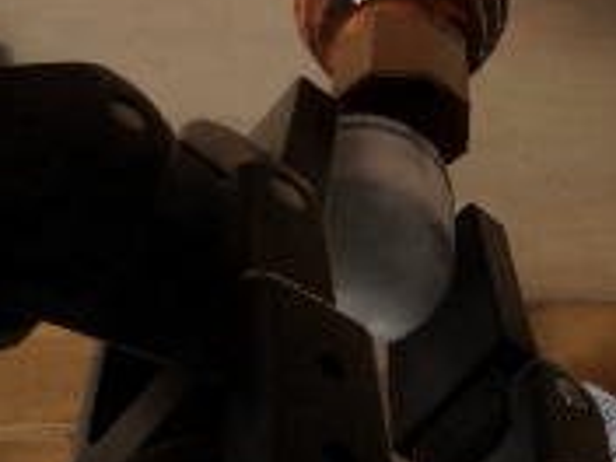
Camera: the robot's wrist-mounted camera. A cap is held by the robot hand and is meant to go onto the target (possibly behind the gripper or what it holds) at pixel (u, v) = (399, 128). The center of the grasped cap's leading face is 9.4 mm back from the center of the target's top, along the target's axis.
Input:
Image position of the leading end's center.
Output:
(359,199)

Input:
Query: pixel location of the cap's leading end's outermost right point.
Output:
(453,202)

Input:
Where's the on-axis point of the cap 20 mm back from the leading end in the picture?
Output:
(356,267)

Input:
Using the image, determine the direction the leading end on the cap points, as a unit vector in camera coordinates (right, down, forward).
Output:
[-0.05, -0.33, 0.94]

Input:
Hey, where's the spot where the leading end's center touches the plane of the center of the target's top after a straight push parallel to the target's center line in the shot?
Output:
(362,161)

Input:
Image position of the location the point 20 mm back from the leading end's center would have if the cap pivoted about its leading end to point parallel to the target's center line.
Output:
(353,294)

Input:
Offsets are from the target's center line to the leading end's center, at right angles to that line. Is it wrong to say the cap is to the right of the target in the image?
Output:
Yes

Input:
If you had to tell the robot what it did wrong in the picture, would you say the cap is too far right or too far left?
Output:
I'd say it's too far left.

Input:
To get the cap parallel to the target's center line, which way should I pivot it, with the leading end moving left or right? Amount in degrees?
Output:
Right, 1°

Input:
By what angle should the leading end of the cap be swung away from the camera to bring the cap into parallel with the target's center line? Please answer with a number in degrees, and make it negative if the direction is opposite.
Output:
-14

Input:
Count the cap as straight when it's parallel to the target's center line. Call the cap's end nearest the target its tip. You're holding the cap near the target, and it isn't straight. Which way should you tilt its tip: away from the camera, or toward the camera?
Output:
toward

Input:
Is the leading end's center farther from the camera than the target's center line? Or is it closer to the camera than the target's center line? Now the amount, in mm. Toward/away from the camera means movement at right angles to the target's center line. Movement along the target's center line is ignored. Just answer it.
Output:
Farther, 7 mm

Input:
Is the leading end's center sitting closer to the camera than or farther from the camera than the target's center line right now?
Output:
Farther
